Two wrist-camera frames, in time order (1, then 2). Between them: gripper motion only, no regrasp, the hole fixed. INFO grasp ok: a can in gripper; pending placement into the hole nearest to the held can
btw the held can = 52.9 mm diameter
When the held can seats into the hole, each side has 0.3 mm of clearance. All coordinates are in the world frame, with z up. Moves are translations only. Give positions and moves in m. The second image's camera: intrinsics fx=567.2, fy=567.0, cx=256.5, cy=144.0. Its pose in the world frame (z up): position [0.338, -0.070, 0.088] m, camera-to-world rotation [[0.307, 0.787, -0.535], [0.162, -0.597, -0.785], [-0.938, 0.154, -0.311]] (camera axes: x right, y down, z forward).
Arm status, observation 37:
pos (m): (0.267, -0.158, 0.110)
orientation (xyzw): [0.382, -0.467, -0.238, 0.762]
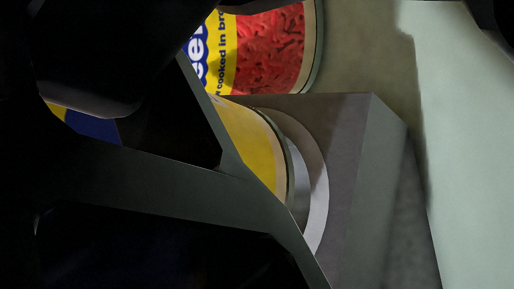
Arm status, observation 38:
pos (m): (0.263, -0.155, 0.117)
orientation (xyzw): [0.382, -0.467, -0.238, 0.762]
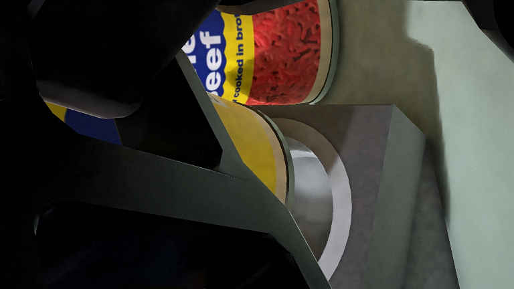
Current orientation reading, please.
[0.382, -0.467, -0.238, 0.762]
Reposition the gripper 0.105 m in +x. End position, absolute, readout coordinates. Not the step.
(0.368, -0.155, 0.117)
